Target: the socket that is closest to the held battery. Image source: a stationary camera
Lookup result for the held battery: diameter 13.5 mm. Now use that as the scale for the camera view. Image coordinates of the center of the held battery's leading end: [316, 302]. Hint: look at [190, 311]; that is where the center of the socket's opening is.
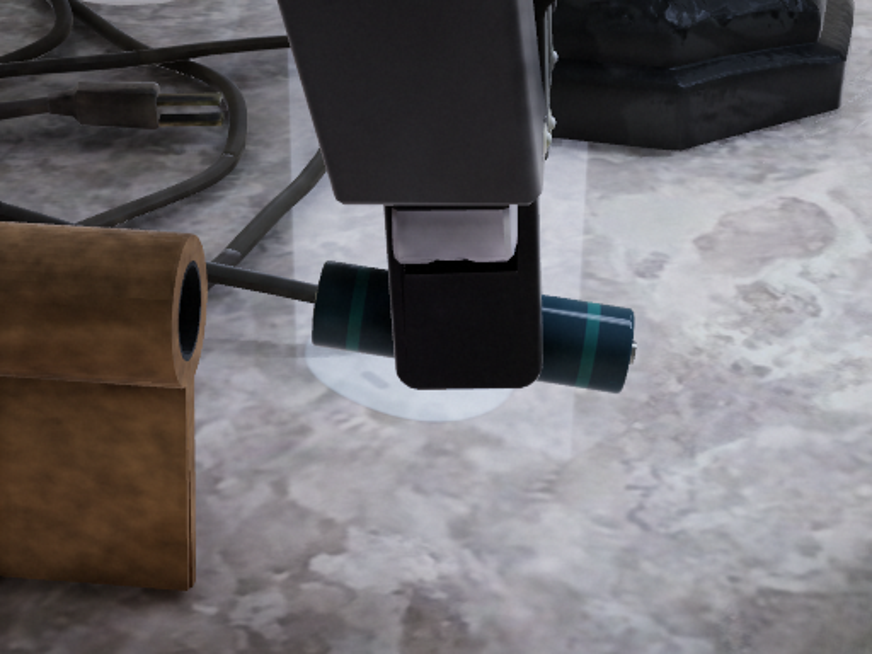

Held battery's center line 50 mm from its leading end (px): [631, 352]
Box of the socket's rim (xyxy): [179, 266, 200, 355]
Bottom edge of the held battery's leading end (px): [309, 345]
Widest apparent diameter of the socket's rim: 90 px
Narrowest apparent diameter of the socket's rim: 20 px
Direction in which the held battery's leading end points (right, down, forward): [-0.99, -0.16, 0.00]
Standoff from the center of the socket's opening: 20.4 mm
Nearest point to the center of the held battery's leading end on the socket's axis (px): [317, 319]
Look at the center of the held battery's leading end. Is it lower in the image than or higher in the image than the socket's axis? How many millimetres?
Higher, 2.6 mm
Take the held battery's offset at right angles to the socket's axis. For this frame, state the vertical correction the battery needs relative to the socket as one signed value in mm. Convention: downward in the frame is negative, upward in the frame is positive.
-2.6 mm
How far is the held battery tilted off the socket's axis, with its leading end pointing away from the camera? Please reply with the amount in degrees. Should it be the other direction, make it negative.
-5
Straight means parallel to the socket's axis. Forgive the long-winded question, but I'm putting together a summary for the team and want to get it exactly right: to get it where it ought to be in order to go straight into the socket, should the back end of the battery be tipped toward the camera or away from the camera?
Toward
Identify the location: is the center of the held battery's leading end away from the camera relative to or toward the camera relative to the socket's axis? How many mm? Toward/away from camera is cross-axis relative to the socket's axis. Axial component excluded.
Toward, 2.1 mm
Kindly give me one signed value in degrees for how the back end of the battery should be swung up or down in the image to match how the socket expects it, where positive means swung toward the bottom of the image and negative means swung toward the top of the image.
-5°
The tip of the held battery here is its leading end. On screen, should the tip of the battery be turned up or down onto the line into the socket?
down
